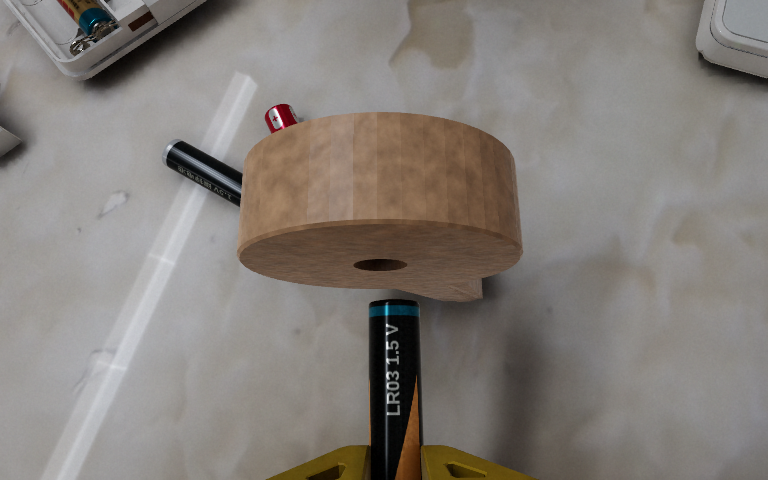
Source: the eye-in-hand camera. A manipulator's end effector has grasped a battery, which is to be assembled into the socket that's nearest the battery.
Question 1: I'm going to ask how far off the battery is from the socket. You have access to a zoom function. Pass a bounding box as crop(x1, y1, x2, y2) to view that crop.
crop(190, 150, 520, 480)
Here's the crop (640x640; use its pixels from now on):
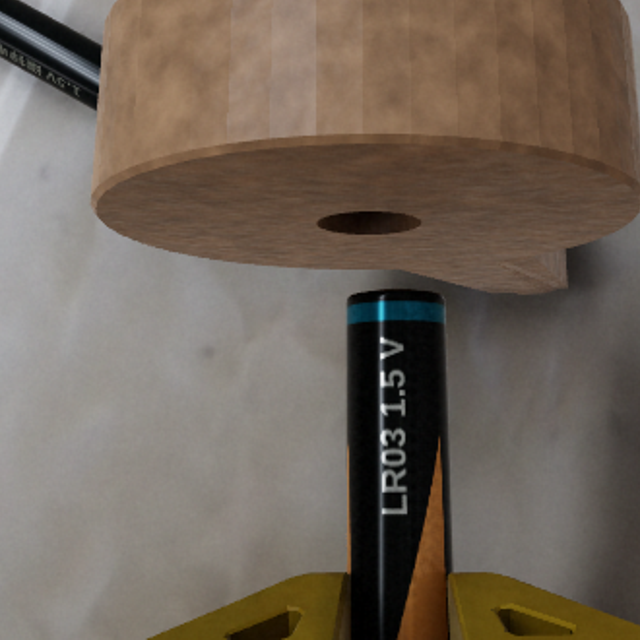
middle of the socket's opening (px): (369, 223)
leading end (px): (395, 291)
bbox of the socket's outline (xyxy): [316, 211, 421, 234]
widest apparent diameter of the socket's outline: 105 px
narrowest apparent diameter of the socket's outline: 23 px
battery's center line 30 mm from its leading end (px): (400, 611)
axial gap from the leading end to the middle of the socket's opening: 7.0 mm
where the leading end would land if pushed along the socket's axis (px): (394, 225)
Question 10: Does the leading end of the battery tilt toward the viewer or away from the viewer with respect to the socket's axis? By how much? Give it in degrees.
0°
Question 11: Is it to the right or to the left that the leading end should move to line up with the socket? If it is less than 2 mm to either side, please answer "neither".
left
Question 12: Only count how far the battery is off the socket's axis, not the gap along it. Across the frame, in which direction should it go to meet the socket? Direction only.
left
